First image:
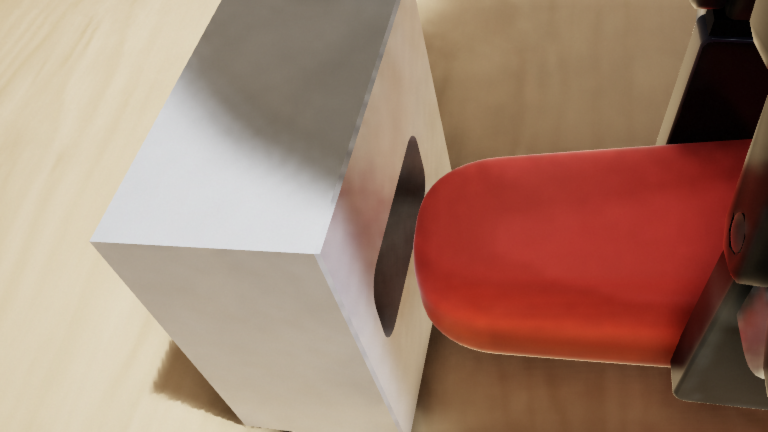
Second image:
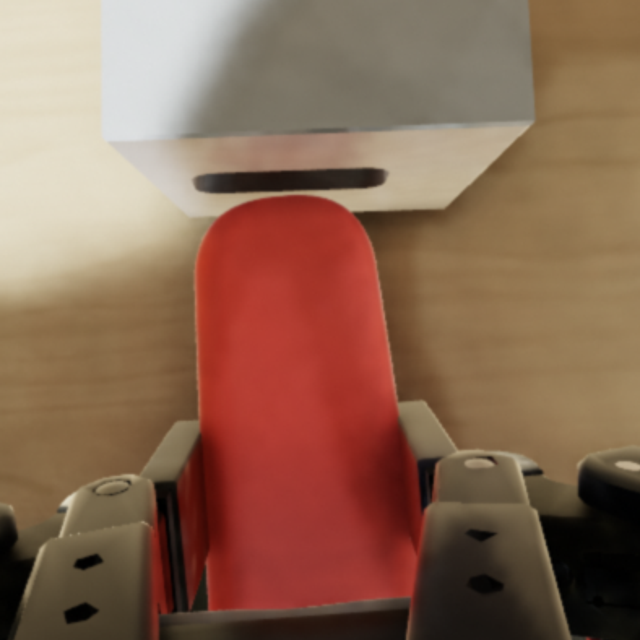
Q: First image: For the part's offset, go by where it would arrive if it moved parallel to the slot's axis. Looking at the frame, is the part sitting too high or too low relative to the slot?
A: Too low

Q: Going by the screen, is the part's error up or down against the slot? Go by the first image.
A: The error is down on the screen.

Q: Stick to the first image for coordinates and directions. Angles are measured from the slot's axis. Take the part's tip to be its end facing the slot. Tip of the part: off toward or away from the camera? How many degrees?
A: Toward, 2°

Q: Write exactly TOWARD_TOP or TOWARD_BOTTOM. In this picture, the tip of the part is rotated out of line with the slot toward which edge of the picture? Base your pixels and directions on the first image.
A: TOWARD_BOTTOM
